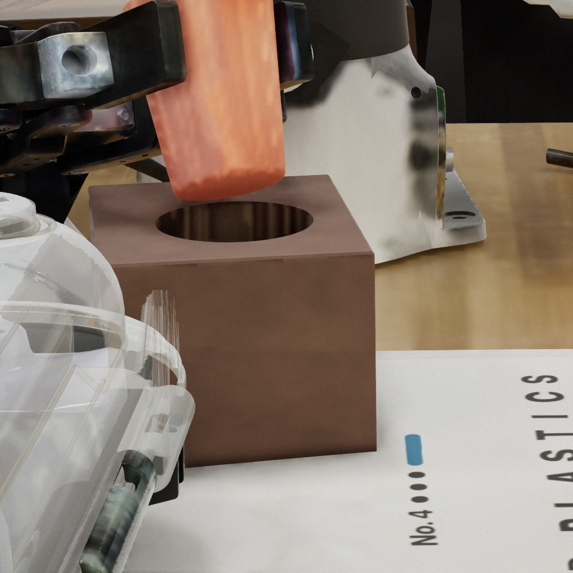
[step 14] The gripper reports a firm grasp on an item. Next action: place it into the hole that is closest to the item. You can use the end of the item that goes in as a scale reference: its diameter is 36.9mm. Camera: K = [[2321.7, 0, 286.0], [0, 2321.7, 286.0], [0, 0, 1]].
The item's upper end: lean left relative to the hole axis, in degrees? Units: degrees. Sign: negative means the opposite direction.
8.4

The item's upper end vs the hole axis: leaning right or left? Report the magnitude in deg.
Left, 8.4°

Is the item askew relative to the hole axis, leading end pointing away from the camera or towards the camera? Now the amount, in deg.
Towards, 25.2°
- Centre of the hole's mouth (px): (234, 221)
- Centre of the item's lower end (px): (230, 187)
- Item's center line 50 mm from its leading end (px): (197, 5)
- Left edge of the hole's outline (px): (153, 223)
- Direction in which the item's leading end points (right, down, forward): [0.18, 0.97, -0.15]
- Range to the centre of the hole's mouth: 60.9 cm
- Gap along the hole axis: 9 mm
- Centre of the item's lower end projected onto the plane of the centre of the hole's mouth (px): (231, 220)
